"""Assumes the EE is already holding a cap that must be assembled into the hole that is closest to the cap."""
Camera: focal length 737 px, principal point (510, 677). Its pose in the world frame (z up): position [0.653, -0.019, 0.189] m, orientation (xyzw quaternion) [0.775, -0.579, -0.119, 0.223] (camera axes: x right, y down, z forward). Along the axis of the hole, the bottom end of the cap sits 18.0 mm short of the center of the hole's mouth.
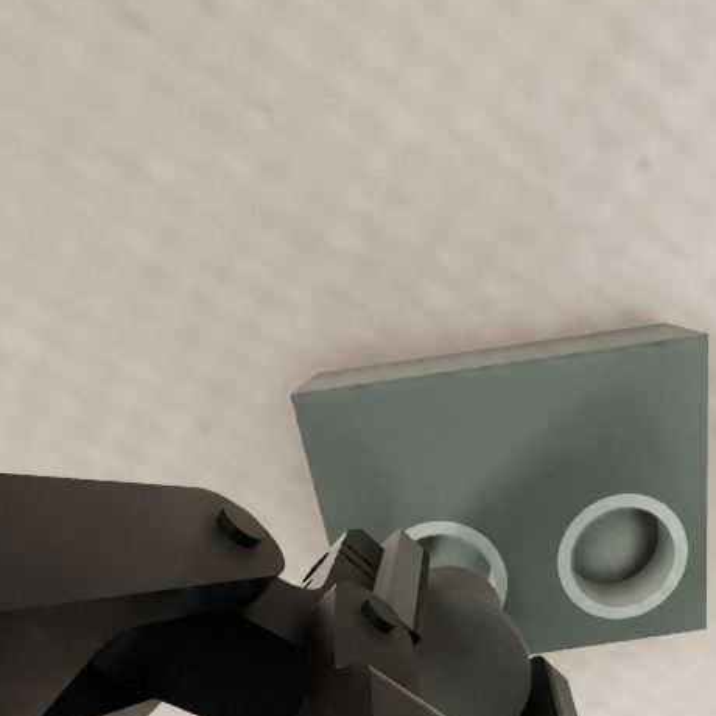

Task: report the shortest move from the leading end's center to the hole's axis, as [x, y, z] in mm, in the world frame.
[-2.0, 1.3, 0.0]
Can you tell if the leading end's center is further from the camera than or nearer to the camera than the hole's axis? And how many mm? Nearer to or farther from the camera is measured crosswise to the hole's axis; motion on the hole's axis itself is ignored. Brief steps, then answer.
Leading end at (450, 611), hole at (441, 585)
Gap along the axis ≈ 18.0 mm
Pushed straight in, it lands at (450, 578)
Its miss has a component of 6.7 px nearer to the camera
Scale that way ≈ 4.19 px/mm
Offset = 6.7 / 4.19 = 1.6 mm
=> 1.6 mm nearer
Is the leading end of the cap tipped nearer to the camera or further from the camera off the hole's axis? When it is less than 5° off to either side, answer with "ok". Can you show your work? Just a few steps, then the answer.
If it were straight, the cap would be seen about 24° from end-on
It's seen about 26° from end-on
Its rear end leans 26 - 24 = 2° further from the camera, so its leading end points nearer to the camera
=> ok
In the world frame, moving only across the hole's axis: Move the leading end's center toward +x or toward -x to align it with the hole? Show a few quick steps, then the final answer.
Move to the right ≈ -1.8 mm, along [0.25, -0.97, 0.00]
Move further from the camera ≈ 1.6 mm, along [-0.97, -0.25, 0.00]
x: -1.8 × 0.25 + 1.6 × -0.97 = -2.0 mm
=> -x
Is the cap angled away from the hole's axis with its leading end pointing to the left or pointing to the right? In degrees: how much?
3° right
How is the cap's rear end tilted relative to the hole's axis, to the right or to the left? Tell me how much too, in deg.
3° left
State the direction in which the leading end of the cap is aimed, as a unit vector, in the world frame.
[0.05, -0.04, -1.00]
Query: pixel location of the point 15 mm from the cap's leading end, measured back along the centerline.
(446, 647)
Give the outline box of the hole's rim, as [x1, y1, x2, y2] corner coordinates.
[389, 534, 494, 632]
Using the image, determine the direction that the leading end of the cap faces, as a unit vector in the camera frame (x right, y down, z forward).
[-0.02, -0.52, 0.85]
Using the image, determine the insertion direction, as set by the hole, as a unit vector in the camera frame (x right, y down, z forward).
[-0.07, -0.48, 0.87]
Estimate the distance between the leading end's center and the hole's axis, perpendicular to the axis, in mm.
2.4
